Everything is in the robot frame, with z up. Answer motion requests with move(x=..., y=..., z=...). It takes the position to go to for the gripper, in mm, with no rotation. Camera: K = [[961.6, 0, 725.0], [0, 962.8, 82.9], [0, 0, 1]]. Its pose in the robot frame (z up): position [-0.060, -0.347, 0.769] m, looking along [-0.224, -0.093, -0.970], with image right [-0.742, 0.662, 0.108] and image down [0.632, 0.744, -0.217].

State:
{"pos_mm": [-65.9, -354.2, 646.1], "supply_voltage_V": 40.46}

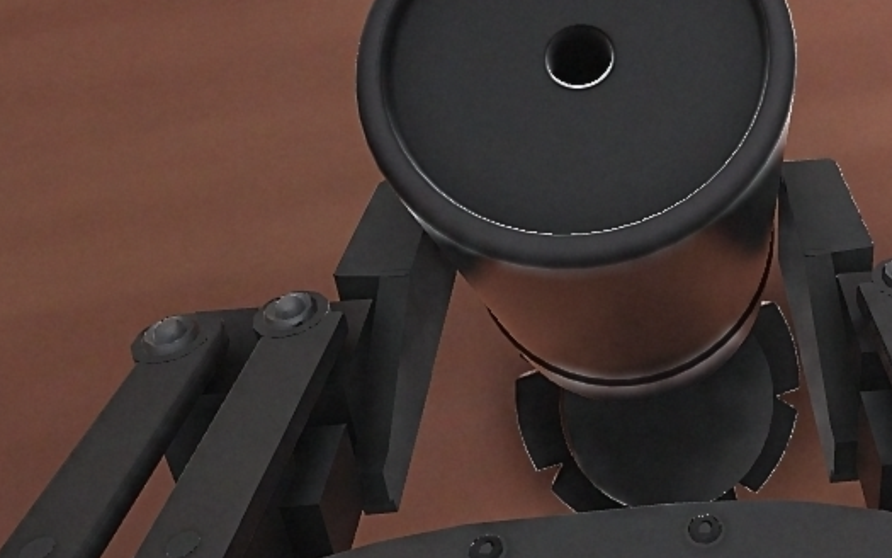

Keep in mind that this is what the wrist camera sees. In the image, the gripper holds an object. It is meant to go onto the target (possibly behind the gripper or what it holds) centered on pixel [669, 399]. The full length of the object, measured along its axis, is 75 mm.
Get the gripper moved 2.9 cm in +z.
move(x=-65.9, y=-354.2, z=675.1)
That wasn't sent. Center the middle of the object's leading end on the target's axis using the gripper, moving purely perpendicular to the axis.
move(x=-56.3, y=-333.4, z=646.1)
